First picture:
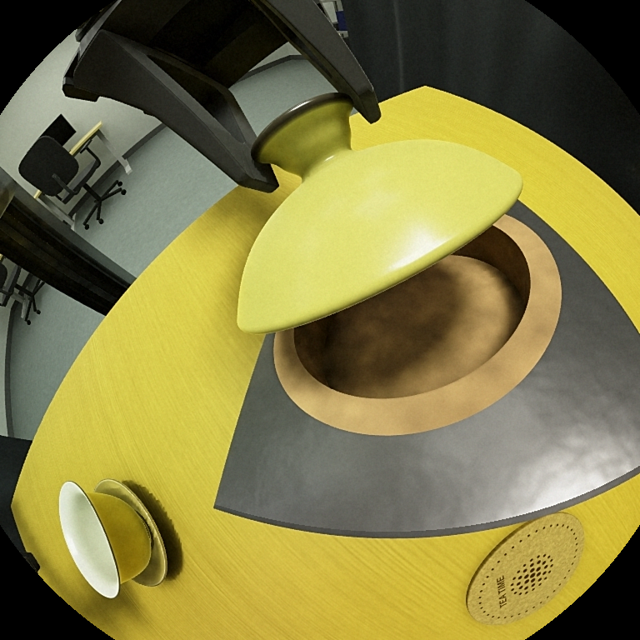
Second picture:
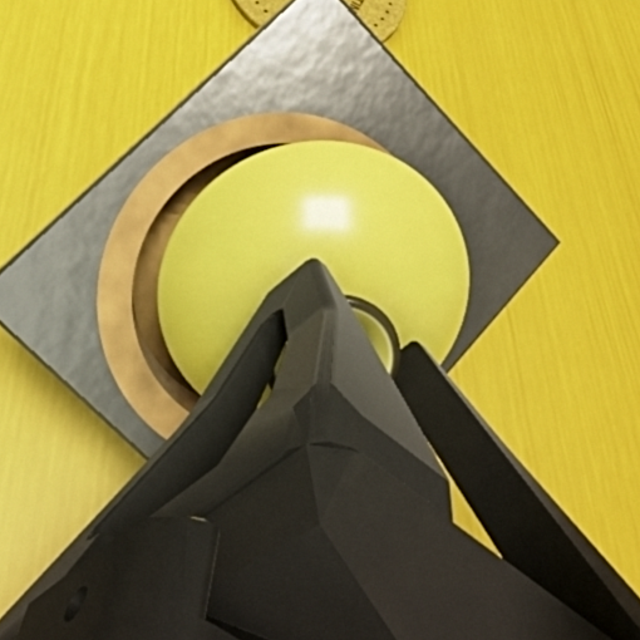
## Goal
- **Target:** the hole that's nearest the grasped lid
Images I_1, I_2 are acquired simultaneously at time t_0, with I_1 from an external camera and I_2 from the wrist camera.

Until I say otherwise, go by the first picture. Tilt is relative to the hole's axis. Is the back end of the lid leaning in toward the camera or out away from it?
away
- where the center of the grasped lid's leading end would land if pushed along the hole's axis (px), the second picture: (299, 274)
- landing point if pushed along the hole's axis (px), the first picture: (399, 293)
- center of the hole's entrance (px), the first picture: (400, 280)
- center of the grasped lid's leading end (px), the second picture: (317, 289)

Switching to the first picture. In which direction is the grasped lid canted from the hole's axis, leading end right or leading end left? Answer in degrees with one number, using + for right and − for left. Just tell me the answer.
3
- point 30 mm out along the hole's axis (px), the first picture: (357, 194)
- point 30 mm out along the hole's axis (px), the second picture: (305, 314)
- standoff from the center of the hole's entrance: 20.4 mm
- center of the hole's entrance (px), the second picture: (281, 287)

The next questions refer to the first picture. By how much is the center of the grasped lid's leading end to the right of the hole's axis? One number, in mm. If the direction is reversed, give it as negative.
-2.0

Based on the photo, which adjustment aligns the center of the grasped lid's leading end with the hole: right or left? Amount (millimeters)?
right, 2.0 mm
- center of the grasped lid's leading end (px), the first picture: (371, 235)

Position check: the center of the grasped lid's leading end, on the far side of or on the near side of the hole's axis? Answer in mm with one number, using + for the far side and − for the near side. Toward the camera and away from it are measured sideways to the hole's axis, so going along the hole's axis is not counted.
-5.6

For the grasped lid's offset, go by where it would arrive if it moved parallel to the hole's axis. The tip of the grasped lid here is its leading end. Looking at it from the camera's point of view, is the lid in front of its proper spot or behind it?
front
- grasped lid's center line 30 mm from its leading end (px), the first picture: (306, 134)

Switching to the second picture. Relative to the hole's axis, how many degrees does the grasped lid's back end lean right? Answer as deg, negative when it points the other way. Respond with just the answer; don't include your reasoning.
-7

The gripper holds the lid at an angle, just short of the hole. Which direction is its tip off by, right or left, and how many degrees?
Right, 7 degrees
